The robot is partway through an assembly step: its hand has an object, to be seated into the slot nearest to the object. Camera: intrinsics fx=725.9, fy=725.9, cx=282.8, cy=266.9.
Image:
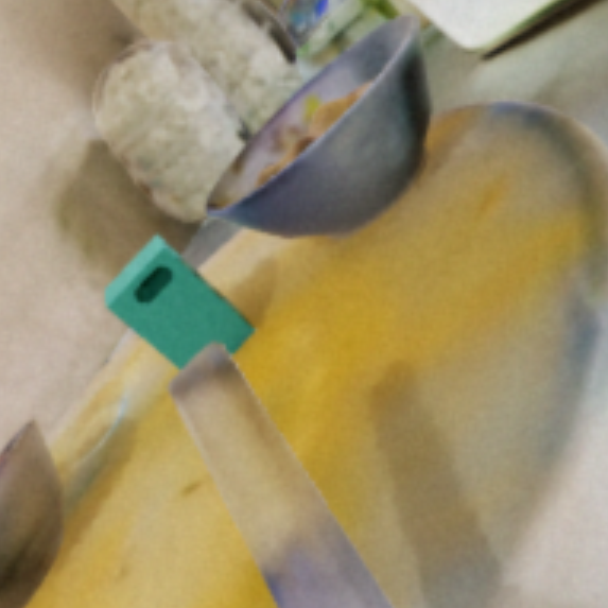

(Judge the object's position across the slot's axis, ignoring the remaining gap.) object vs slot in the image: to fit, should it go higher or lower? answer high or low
low
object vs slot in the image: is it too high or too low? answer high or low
high
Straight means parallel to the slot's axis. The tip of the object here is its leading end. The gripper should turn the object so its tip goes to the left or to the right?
So the tip goes to the right.
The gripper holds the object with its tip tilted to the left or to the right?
The tip is tilted to the left.
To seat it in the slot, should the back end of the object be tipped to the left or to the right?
left
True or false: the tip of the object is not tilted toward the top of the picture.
False
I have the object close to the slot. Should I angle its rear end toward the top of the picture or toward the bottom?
Top
